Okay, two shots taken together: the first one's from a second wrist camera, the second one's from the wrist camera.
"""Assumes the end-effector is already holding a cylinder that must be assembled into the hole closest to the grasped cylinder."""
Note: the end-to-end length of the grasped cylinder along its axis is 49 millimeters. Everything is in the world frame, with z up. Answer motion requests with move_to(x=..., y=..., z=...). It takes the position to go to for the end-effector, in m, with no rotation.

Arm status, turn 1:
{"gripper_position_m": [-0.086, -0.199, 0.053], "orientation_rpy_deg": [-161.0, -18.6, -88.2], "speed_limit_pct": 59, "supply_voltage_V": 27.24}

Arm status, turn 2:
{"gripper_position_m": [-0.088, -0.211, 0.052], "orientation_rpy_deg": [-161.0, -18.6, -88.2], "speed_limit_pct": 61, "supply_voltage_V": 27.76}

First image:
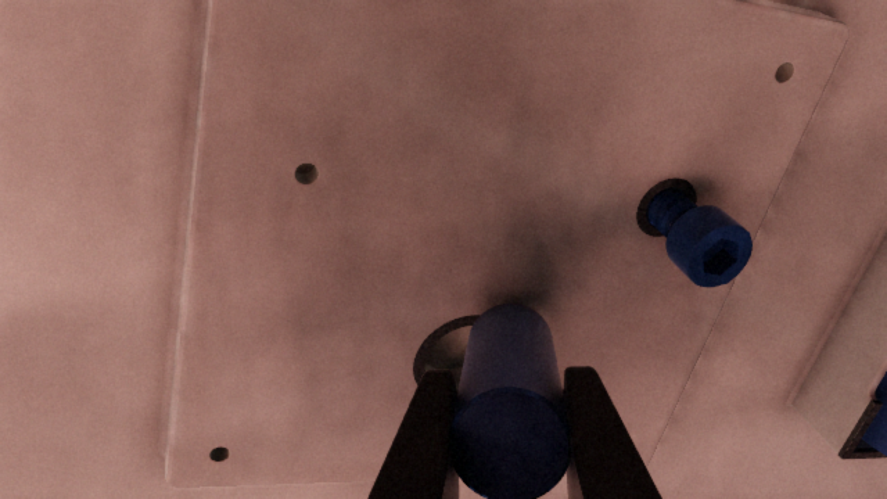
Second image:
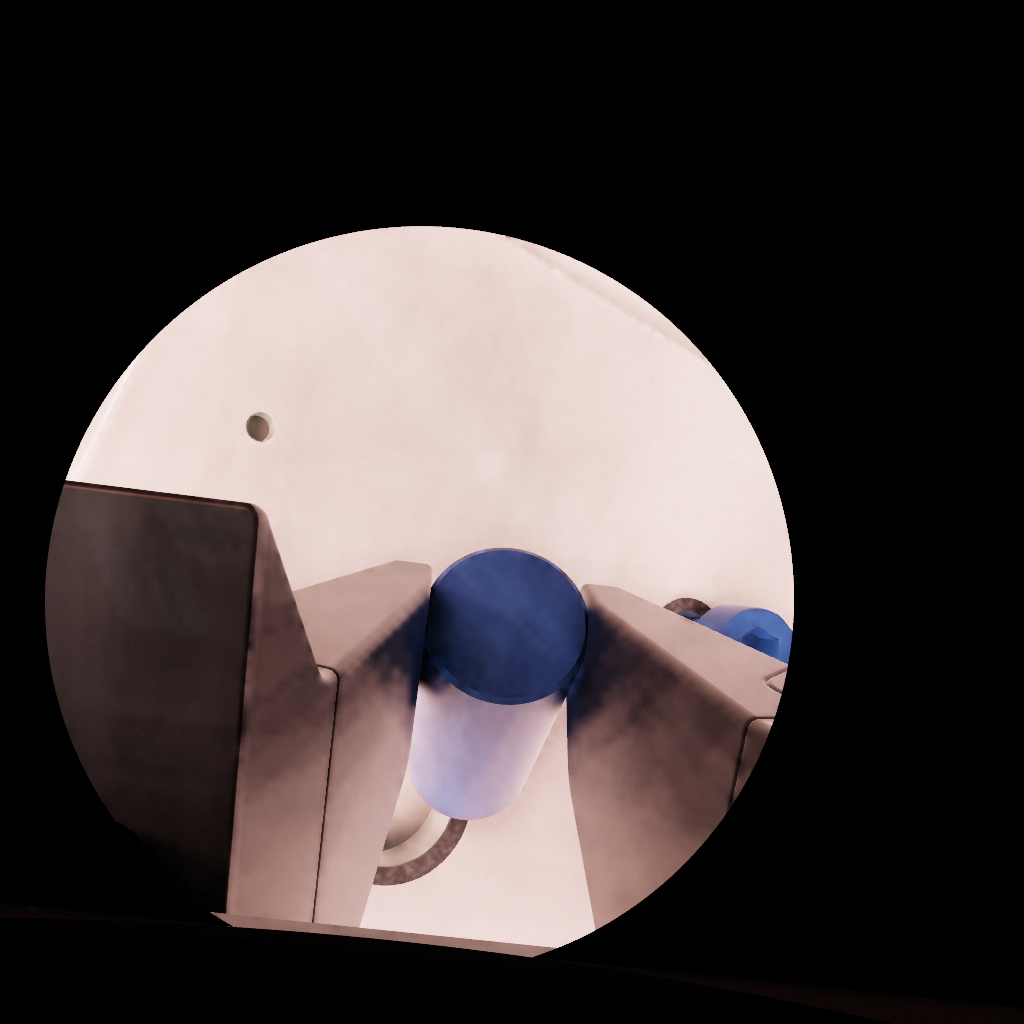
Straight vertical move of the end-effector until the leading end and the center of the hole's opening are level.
move_to(x=-0.088, y=-0.211, z=0.045)
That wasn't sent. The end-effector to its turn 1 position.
move_to(x=-0.086, y=-0.199, z=0.053)
